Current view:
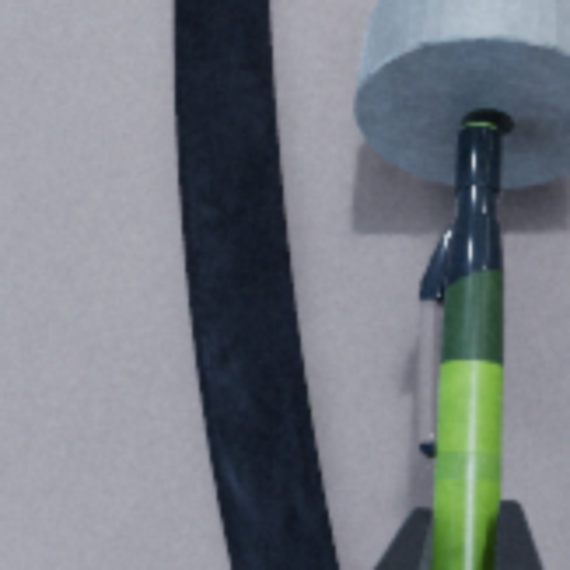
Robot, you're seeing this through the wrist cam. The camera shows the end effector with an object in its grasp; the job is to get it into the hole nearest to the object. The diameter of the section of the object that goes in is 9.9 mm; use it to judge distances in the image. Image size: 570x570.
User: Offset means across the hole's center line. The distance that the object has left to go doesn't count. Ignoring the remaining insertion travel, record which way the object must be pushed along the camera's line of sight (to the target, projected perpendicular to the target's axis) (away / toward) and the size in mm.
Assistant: Toward, 2 mm
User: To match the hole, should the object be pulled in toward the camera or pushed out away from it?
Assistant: Pulled in
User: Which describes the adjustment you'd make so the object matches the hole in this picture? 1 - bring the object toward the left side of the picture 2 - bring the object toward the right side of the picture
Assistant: 2
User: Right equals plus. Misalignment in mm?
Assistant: -2 mm
